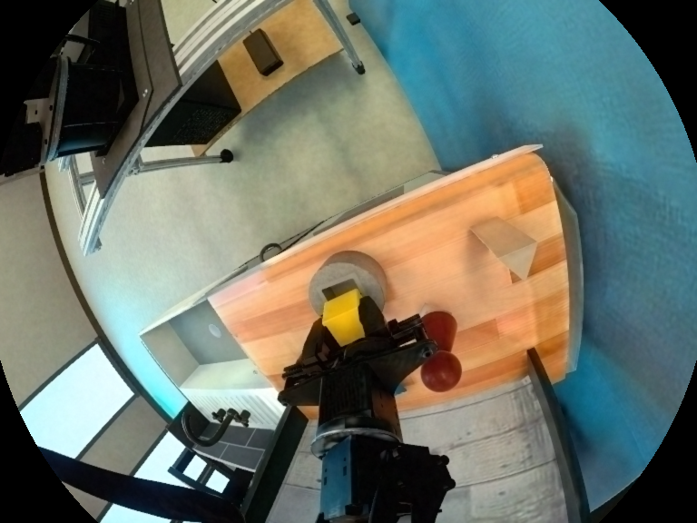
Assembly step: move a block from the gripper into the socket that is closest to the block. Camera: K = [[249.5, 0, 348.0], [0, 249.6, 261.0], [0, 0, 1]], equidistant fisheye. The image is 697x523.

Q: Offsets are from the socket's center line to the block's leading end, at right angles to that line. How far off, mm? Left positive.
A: -6.0 mm

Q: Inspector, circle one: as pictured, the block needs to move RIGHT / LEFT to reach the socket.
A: Left

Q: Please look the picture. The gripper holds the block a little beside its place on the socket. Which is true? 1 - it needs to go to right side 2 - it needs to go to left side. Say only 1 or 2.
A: 2

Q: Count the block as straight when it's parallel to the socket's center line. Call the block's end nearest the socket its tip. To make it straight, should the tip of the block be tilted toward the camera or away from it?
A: The tip should be tilted 6° toward the camera.

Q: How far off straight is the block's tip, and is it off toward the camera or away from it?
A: 6°, away from the camera

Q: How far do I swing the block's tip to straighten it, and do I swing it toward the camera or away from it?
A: 6°, toward the camera

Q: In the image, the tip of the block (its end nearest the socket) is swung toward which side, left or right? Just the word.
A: left

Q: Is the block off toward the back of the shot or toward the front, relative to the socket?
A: Toward the back

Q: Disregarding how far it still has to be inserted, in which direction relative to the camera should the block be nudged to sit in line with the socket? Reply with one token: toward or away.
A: toward

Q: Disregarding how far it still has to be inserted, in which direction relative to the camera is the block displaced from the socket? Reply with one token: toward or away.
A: away
